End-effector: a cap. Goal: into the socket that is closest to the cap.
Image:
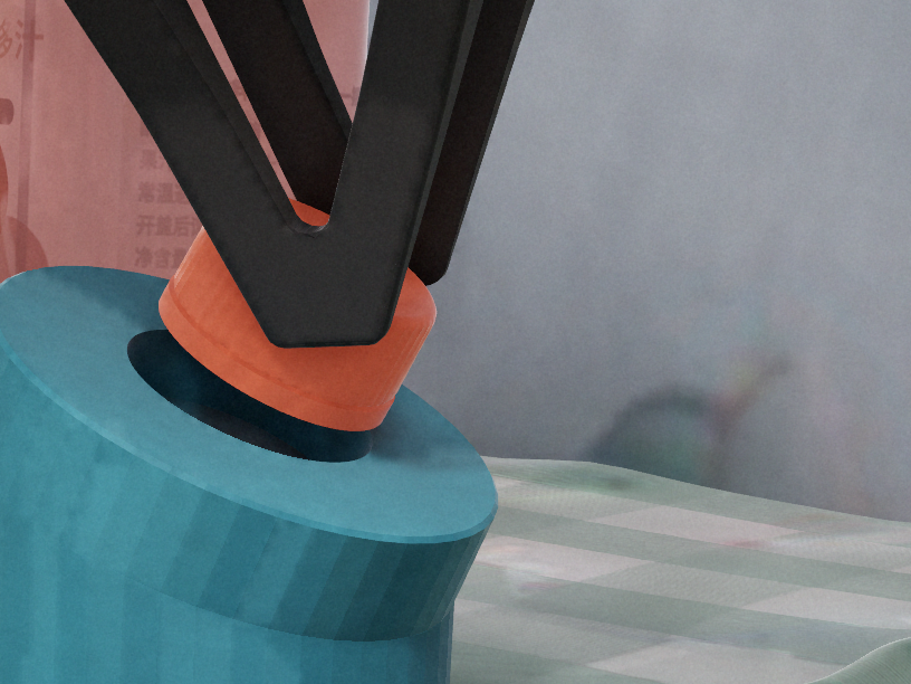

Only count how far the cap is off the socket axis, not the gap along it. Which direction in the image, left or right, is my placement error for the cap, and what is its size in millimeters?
Right, 0.7 mm

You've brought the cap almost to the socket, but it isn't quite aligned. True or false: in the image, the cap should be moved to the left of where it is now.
True

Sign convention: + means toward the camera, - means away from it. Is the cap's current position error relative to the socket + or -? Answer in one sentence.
The error is -.

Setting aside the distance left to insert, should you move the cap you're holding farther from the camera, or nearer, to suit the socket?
Nearer

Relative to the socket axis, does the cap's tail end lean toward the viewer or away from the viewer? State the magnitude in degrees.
Toward, 1°

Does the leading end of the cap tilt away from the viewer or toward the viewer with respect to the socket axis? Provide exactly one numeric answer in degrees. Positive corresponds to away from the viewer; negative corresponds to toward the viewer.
+1
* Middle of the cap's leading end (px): (273, 357)
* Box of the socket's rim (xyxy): [127, 329, 372, 462]
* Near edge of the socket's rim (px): (232, 436)
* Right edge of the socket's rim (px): (372, 446)
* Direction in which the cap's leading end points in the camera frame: [-0.49, 0.82, 0.30]
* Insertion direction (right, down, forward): [-0.41, 0.86, 0.30]
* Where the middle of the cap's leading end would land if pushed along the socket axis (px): (262, 382)
